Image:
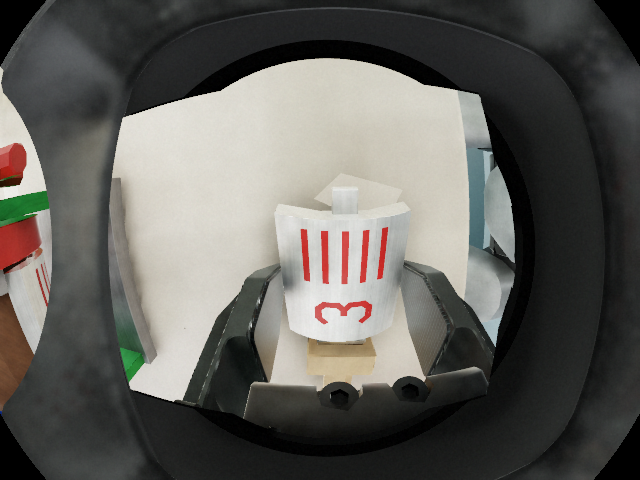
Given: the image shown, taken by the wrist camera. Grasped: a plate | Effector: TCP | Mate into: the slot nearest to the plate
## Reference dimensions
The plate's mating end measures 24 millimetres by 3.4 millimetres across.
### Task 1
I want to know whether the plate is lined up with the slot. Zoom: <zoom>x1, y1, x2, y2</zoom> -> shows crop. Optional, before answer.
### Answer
<zoom>250, 150, 450, 350</zoom>
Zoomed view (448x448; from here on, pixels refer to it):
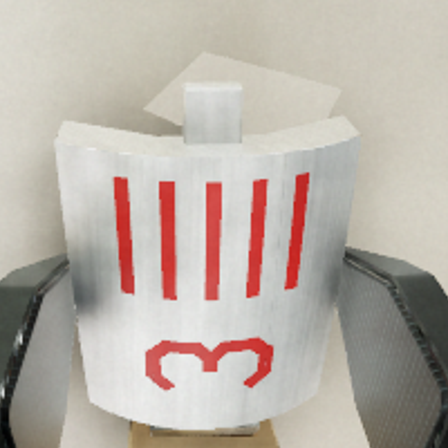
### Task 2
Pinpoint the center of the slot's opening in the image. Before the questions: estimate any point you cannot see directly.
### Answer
(203, 430)
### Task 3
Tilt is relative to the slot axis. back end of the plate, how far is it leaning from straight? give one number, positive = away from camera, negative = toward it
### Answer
-13°
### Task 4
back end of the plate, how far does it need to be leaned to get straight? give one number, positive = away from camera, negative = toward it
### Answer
+13°
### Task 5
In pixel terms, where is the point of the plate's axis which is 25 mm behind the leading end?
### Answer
(207, 350)
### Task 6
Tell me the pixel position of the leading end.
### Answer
(204, 430)
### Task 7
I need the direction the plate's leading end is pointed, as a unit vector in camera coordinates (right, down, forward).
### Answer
[0.03, 0.89, 0.46]
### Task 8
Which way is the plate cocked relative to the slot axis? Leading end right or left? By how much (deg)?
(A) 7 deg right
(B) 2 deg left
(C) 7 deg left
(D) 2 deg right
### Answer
D
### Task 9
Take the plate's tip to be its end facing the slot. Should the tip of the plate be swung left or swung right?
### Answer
It should be swung left.
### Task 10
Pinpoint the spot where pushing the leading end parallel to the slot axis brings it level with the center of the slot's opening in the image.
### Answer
(203, 436)
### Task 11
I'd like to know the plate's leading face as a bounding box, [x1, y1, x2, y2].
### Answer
[150, 422, 258, 437]
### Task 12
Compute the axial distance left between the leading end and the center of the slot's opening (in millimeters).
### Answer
1.6
